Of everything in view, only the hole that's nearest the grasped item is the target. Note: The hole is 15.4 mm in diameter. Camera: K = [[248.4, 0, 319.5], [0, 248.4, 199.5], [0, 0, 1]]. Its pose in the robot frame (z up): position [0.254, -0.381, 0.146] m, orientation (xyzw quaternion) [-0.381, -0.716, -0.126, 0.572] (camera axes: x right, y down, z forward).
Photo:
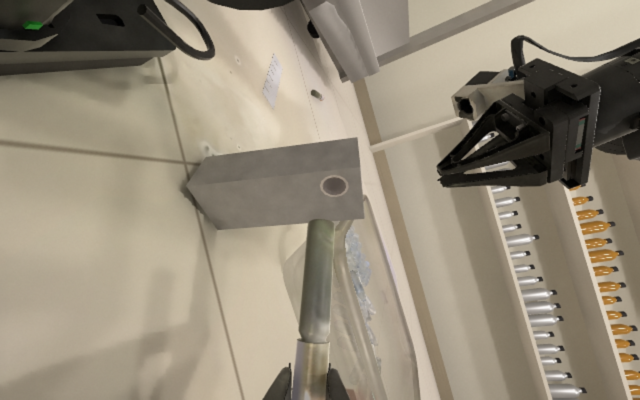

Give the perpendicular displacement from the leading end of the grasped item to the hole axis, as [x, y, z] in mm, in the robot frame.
[0.0, 6.8, 4.1]
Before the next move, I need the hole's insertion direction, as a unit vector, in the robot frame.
[-1.00, 0.00, 0.00]
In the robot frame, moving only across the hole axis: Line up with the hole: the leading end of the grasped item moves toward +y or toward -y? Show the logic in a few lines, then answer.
Move to the right ≈ 6.5 mm, along [0.00, 0.41, 0.91]
Move away from the viewer ≈ 4.5 mm, along [0.00, 0.91, -0.41]
y: 6.5 × 0.41 + 4.5 × 0.91 = 6.8 mm
=> +y
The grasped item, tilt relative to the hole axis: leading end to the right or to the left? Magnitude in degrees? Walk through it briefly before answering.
Leading end at [321, 222]
50 mm back along its center line: [314, 326]
If it were straight, that would be at [314, 318]
The difference has a component of 1.8 px to the left
At about 2.33 px/mm, that's 1.8 / 2.33 = 0.8 mm
Its rear end leans asin(0.8 / 50) = 1° that way, so its leading end points to the right
=> 1° right
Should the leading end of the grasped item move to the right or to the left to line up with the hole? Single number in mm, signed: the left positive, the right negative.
-6.5
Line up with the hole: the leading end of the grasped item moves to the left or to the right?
right
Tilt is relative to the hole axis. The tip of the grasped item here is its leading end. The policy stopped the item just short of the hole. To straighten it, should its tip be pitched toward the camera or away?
Its tip should be pitched away from the camera.
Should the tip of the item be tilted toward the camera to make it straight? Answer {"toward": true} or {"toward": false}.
{"toward": false}
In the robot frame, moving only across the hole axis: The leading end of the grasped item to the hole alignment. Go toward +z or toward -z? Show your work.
Move to the right ≈ 6.5 mm, along [0.00, 0.41, 0.91]
Move away from the viewer ≈ 4.5 mm, along [0.00, 0.91, -0.41]
z: 6.5 × 0.91 + 4.5 × -0.41 = 4.1 mm
=> +z
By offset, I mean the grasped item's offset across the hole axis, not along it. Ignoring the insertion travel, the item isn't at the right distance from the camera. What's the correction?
Move it farther from the camera.
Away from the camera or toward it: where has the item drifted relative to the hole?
Toward it
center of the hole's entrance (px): [334, 186]
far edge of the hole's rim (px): [333, 195]
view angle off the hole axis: 40°
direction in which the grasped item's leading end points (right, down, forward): [0.07, -0.93, 0.36]
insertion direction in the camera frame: [0.06, -0.69, 0.72]
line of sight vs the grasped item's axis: 74°
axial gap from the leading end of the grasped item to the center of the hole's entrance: 35.5 mm
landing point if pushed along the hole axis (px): [324, 180]
